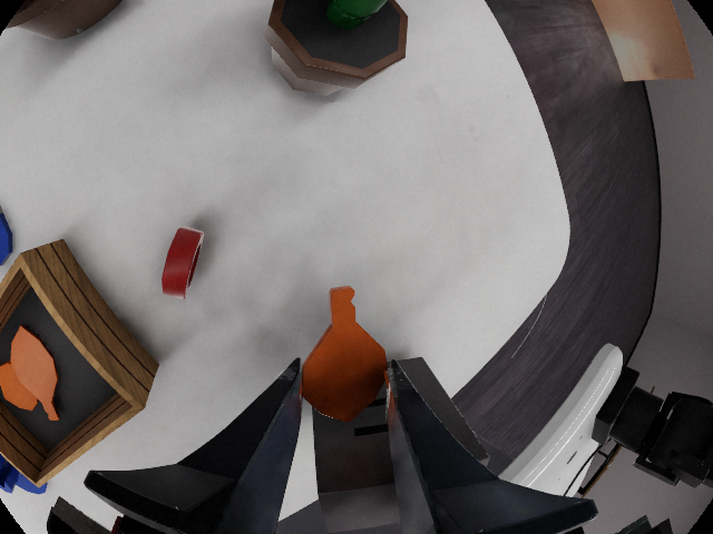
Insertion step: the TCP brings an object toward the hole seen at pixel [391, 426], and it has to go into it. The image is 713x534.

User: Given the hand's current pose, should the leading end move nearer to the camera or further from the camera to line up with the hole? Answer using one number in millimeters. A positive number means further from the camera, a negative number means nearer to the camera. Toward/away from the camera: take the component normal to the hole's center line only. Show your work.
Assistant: Leading end at [348, 420], hole at [391, 426]
Gap along the axis ≈ 6.6 mm
Pushed straight in, it lands at [349, 431]
Its miss has a component of 3.7 px nearer to the camera
Scale that way ≈ 1.66 px/mm
Offset = 3.7 / 1.66 = 2.2 mm
Final answer: 2.2
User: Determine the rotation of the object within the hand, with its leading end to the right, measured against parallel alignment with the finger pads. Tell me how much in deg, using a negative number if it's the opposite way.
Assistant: 1
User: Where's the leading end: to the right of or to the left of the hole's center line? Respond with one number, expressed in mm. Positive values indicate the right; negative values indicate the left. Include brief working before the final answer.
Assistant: Leading end at [348, 420], hole at [391, 426]
Gap along the axis ≈ 6.6 mm
Pushed straight in, it lands at [349, 431]
Its miss has a component of 42.1 px to the left
Scale that way ≈ 2.4 px/mm
Offset = 42.1 / 2.4 = 17.5 mm
Final answer: -17.5
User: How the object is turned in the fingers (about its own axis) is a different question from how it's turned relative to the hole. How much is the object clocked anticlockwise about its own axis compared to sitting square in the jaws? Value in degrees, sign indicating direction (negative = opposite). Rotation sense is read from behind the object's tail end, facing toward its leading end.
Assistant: 23
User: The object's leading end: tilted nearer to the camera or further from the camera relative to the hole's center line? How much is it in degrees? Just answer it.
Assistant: 1 degree further
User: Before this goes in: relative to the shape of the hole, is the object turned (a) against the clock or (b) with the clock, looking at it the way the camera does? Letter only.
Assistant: a
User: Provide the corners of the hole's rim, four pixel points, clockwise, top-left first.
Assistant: [352, 428], [424, 416], [428, 423], [354, 436]
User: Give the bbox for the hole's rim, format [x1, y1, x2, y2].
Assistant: [352, 416, 428, 436]
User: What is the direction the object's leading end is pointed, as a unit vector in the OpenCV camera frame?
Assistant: [0.03, 0.96, 0.27]
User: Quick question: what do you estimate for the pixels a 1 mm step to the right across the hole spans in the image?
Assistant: 2.4
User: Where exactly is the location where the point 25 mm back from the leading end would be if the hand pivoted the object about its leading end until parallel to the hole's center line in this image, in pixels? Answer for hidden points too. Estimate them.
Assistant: [344, 372]
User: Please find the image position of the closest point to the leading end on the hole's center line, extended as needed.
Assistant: [391, 416]
